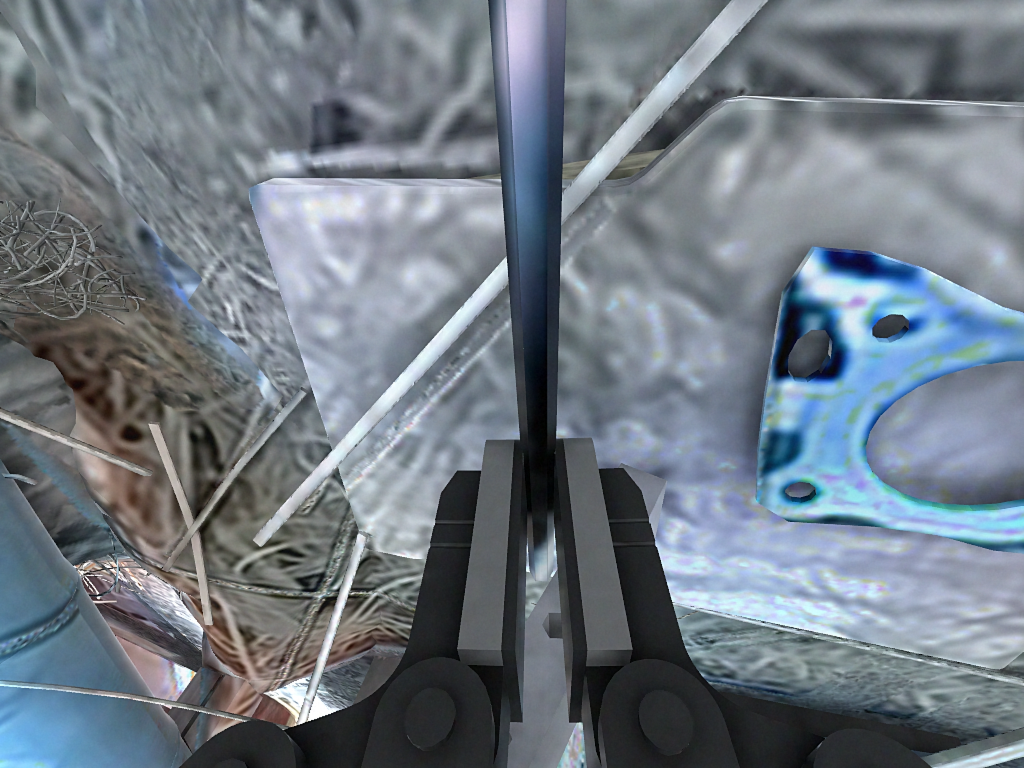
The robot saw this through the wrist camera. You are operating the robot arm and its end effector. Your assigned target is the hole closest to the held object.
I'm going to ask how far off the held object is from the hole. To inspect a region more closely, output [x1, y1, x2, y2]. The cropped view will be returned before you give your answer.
[410, 460, 620, 670]
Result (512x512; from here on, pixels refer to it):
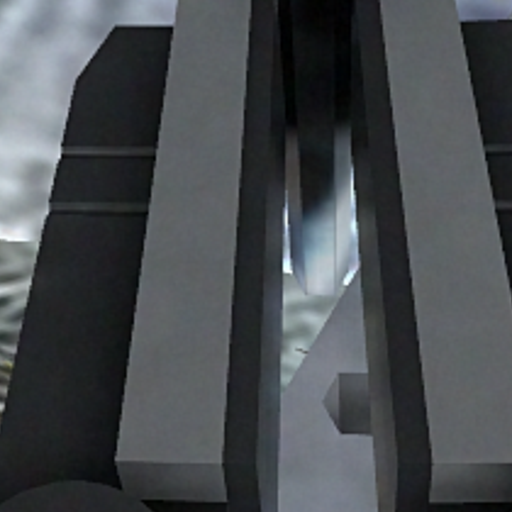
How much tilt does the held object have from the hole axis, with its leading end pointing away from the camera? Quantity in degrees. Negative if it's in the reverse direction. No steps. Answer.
10
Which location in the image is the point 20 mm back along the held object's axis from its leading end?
(318, 184)
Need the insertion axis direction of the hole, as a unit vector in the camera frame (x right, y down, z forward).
[0.06, 0.80, 0.60]
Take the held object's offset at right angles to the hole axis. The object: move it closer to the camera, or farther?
Closer
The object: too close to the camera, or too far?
Too far
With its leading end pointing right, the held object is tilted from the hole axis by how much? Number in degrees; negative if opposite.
-1
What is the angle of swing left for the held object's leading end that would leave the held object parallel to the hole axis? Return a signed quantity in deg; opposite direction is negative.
-1
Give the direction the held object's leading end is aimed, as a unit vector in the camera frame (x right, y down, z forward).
[0.06, 0.69, 0.73]
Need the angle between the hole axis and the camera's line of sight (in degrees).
26
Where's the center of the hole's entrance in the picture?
(357, 403)
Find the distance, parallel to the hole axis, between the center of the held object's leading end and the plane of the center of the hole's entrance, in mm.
13 mm
